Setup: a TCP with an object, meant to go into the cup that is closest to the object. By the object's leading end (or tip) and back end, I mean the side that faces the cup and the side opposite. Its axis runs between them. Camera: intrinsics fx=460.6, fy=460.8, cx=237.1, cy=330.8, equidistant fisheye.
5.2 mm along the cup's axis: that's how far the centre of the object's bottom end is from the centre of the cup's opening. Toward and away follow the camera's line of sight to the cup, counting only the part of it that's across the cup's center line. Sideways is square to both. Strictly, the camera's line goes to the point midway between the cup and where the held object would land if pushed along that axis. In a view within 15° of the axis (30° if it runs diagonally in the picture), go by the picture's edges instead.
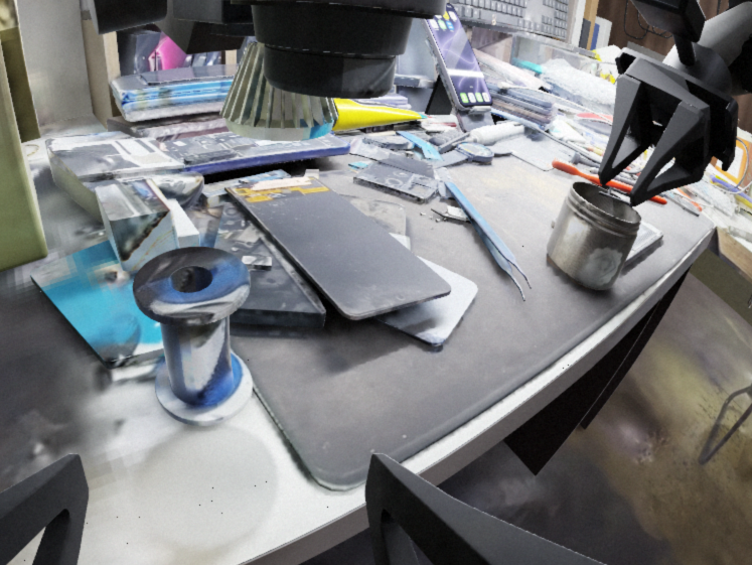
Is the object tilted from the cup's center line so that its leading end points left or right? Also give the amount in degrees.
5° right

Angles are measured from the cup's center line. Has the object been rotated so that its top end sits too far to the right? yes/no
no

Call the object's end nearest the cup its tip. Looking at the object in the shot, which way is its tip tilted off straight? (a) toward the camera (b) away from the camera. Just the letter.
b

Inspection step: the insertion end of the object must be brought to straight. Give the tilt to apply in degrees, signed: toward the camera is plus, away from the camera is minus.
12°

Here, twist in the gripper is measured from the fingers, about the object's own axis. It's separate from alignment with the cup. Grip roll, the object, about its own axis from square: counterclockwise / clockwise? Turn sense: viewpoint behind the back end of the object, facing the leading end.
Counterclockwise
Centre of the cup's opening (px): (606, 200)
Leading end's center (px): (616, 196)
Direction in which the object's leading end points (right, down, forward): [0.23, 0.67, 0.71]
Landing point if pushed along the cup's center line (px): (613, 202)
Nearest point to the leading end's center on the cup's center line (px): (609, 194)
